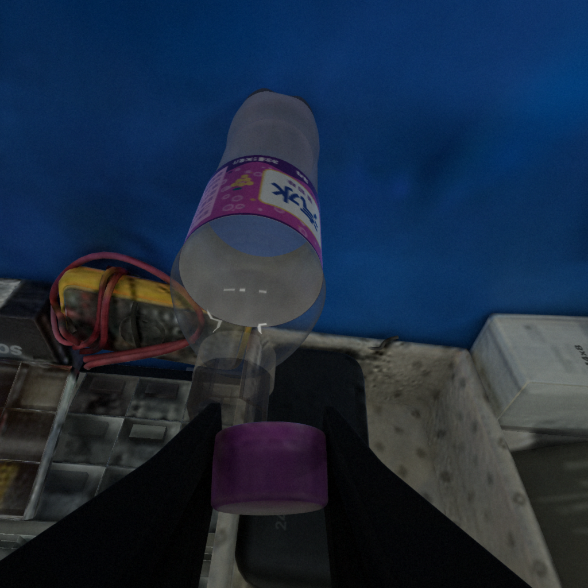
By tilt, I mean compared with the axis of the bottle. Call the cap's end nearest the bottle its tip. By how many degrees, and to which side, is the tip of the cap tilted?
5° to the left
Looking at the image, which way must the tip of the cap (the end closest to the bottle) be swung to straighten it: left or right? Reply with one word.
right
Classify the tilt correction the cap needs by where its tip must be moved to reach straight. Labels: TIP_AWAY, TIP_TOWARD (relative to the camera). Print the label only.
TIP_AWAY
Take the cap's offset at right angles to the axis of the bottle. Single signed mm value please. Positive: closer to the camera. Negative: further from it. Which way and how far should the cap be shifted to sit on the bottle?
-6
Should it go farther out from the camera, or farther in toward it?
Farther out from the camera, 6 mm.
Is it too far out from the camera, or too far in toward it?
Too far in toward the camera, 6 mm.
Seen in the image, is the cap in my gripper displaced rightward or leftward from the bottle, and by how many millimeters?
Rightward, 13 mm
